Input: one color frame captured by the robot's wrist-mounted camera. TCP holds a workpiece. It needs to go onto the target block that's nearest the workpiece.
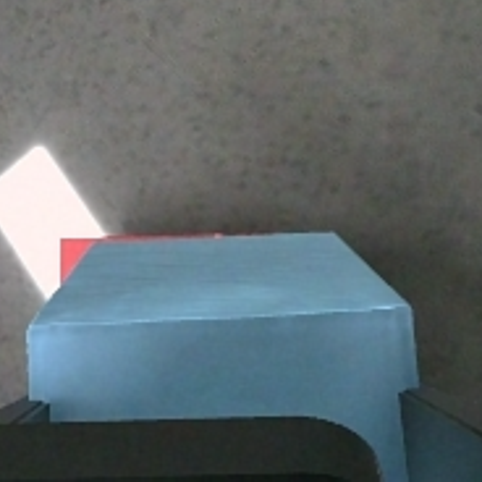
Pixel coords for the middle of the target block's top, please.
[164, 356]

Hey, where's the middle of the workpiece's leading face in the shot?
[217, 365]

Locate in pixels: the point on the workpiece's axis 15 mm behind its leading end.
[220, 391]

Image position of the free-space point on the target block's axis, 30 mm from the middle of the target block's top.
[138, 378]

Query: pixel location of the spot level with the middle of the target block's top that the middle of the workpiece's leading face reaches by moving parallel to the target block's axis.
[223, 355]

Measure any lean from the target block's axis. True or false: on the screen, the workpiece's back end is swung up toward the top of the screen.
False

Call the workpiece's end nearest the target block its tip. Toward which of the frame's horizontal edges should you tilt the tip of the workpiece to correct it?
Toward the bottom edge

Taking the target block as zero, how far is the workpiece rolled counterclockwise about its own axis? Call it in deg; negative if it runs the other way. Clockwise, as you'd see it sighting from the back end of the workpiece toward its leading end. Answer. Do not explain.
0

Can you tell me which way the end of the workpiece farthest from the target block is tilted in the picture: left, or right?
Right

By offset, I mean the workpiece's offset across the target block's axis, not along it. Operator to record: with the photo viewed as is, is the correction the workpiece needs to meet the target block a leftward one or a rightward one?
Leftward
